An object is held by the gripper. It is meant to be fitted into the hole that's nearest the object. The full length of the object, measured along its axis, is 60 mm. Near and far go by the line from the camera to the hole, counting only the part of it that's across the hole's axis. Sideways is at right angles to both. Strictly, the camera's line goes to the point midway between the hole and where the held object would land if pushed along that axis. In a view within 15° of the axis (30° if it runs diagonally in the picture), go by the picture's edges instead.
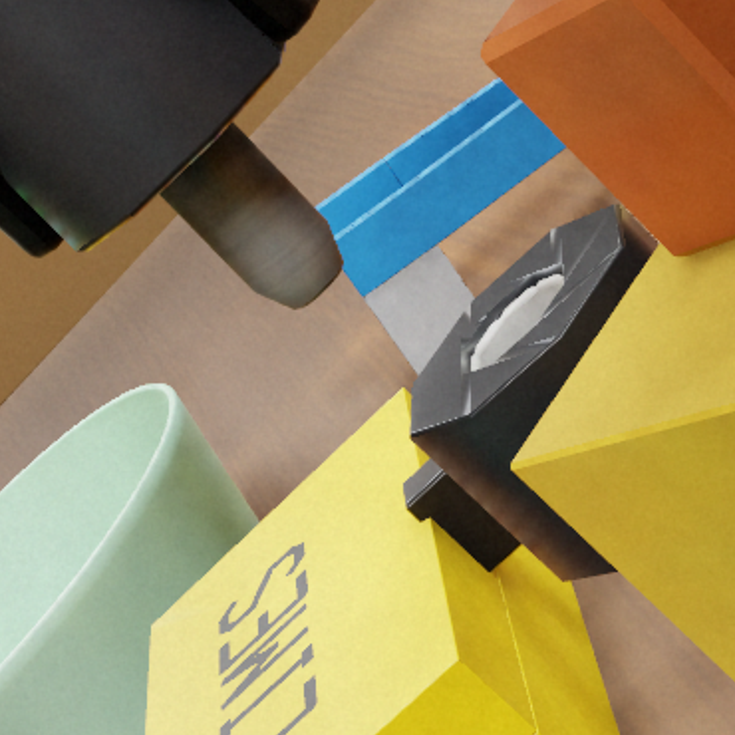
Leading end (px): x=321, y=288
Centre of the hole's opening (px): x=512, y=319
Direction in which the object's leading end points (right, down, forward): [0.68, 0.68, 0.29]
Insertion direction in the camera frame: [0.69, 0.63, 0.35]
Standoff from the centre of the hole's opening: 10.2 mm
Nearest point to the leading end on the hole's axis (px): x=408, y=216
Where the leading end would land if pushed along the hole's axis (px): x=423, y=387

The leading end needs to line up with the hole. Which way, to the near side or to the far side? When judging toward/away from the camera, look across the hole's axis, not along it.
Near side

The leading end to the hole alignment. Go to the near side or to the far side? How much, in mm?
Near side, 4.0 mm

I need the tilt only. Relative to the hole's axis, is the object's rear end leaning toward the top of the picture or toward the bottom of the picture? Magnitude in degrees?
Up, 2°

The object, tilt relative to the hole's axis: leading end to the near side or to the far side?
Near side

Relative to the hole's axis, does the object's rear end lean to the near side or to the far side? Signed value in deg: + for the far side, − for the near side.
+4
